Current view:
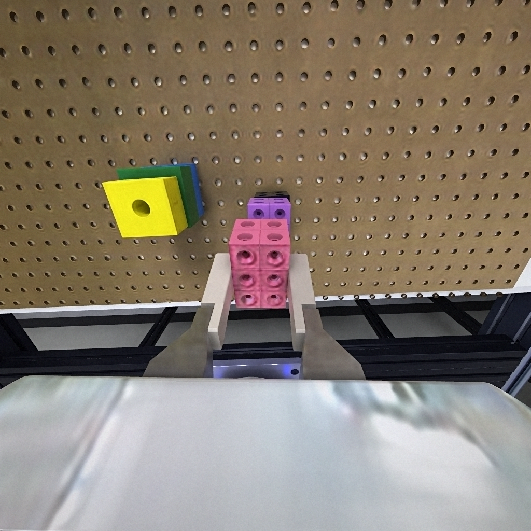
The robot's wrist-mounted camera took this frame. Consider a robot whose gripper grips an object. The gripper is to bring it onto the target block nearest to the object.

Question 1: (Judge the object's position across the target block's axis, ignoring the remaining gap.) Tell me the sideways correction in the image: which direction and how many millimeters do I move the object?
Right, 6.8 mm

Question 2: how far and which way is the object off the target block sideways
6.8 mm left

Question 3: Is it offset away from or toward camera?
Away

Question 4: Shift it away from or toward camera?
Toward

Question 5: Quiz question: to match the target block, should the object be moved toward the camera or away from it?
Toward it

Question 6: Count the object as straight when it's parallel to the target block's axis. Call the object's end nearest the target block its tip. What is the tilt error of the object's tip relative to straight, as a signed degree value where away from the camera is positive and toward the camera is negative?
-10°
